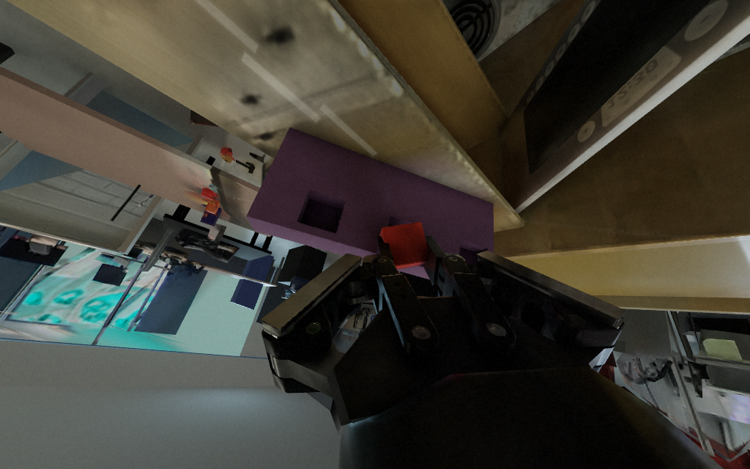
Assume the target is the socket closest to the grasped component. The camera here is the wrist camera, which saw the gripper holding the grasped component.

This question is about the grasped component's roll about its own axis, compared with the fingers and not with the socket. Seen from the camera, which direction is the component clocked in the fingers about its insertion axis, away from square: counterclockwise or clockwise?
counterclockwise
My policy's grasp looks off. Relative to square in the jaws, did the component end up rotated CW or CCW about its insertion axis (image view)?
CCW
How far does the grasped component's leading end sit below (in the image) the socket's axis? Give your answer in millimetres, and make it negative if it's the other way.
16.0
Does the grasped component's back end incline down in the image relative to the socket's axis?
Yes
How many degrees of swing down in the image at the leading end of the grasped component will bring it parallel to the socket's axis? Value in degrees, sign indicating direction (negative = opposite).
5
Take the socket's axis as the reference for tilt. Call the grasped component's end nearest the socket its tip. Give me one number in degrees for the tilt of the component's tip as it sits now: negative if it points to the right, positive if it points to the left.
-13°
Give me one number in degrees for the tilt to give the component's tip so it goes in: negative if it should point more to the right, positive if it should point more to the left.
+13°
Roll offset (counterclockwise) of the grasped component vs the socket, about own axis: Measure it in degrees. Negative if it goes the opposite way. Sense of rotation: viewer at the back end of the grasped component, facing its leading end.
22
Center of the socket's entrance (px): (403, 236)
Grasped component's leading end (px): (398, 251)
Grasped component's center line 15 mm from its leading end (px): (402, 247)
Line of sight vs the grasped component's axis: 14 degrees
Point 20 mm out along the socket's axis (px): (413, 228)
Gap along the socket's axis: 6.6 mm
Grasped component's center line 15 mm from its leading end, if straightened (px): (406, 246)
